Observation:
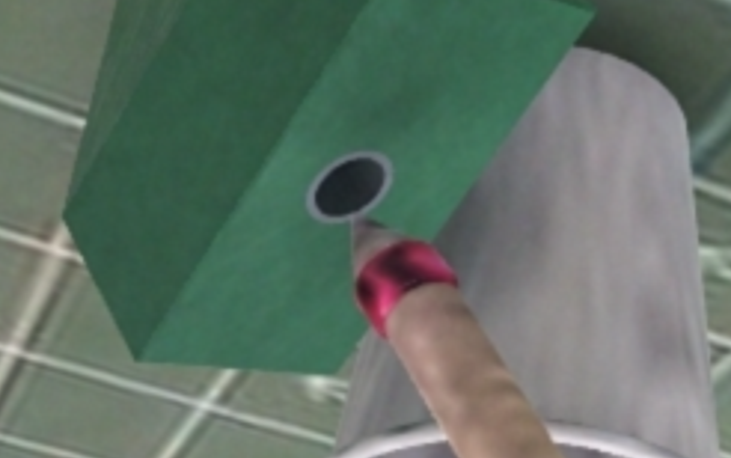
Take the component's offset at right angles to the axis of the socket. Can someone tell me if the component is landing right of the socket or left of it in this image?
It's landing left of it.

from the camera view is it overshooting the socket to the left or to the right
to the left

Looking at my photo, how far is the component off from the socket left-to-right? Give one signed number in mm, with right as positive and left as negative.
-1.5 mm

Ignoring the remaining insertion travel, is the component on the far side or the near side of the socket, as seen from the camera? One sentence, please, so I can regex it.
It is on the near side.

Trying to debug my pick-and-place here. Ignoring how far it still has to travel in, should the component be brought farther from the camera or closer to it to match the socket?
Farther

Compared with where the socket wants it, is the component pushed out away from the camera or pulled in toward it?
Pulled in
